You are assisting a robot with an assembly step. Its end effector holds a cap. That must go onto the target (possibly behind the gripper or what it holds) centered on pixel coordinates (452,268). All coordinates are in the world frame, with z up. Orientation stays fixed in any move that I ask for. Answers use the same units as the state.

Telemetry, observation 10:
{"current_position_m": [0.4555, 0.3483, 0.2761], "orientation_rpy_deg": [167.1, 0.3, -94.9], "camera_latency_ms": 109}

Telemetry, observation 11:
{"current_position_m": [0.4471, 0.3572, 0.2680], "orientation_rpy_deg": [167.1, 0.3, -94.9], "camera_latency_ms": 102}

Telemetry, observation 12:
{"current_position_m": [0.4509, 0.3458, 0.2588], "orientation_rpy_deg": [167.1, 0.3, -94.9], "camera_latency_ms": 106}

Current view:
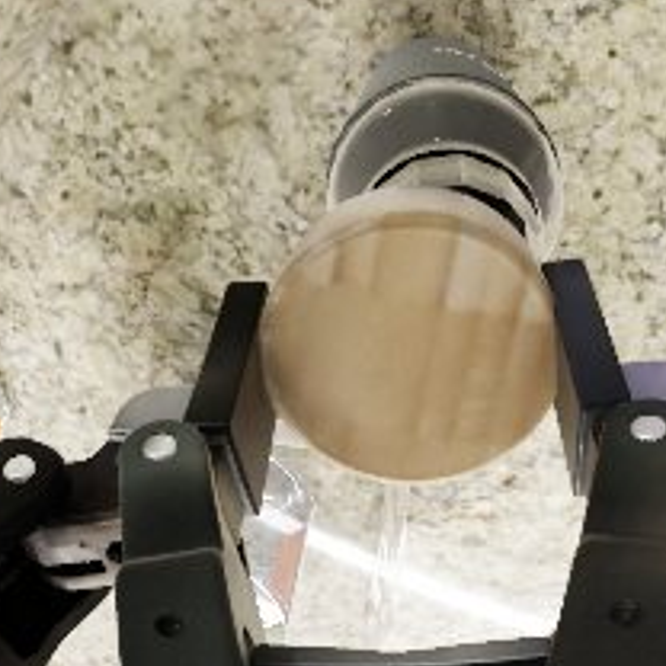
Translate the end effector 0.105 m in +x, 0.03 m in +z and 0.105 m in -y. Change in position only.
[0.1050, -0.1050, 0.0300]
